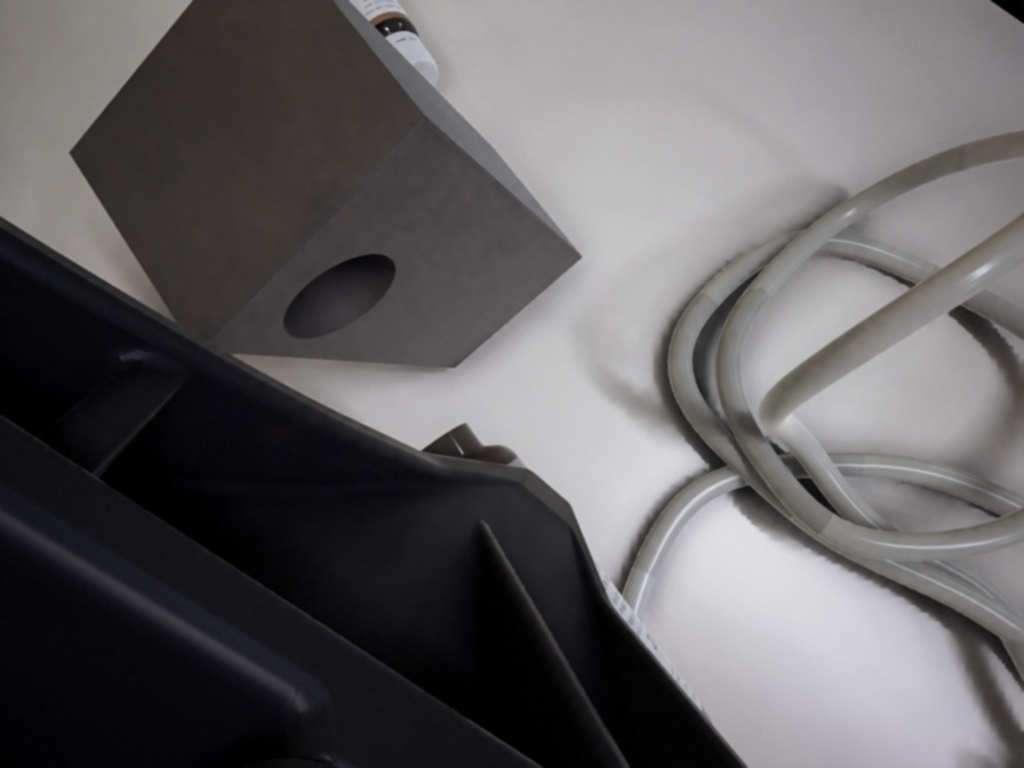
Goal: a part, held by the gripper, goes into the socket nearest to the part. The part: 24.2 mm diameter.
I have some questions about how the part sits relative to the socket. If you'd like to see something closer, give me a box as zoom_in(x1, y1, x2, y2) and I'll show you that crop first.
zoom_in(180, 170, 530, 520)
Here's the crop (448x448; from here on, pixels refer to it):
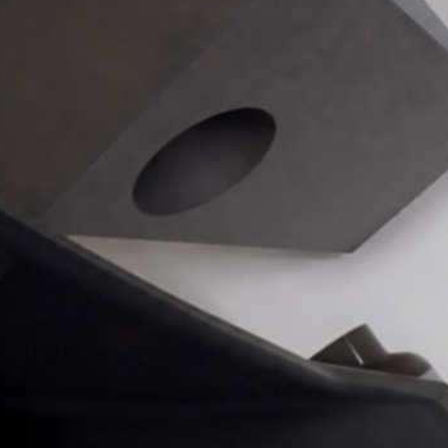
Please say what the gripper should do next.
Swing the part's back end 4.8° toward the camera, pivoting on its leading end. Move the part 2.5 mm right and 1.6 mm away from the camera. Then push it straight in.
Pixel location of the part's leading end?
[322, 356]
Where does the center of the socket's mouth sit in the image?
[207, 164]
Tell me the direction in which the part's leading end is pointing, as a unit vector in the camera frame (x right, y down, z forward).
[-0.60, -0.80, 0.11]
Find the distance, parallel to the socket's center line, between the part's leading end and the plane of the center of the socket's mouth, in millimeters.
35.6 mm
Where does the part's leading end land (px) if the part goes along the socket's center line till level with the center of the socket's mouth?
[190, 169]
